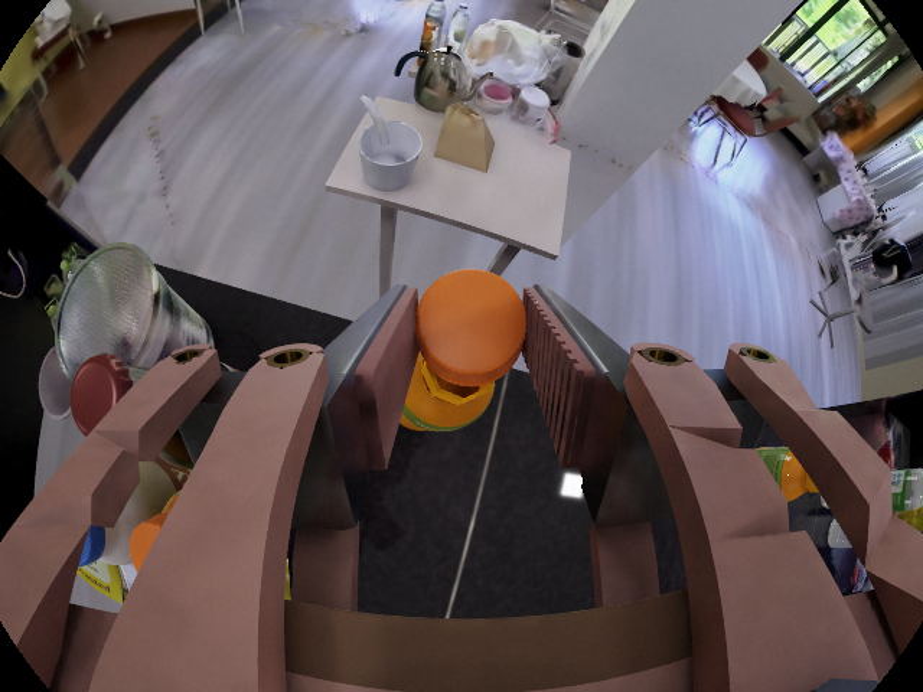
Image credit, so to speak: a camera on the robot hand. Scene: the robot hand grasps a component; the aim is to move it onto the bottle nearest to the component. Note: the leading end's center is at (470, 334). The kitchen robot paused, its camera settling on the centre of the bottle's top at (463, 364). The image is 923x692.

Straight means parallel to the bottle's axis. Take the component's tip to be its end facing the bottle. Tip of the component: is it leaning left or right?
Right.

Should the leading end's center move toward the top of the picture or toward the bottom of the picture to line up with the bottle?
Down
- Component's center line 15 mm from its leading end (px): (470, 321)
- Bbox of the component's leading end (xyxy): [419, 286, 522, 386]
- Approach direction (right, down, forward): [-0.21, 0.22, 0.95]
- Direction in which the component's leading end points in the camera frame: [0.02, 0.22, 0.98]
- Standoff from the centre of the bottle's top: 17.7 mm
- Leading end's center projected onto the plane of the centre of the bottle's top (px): (459, 347)
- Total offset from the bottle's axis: 6.3 mm
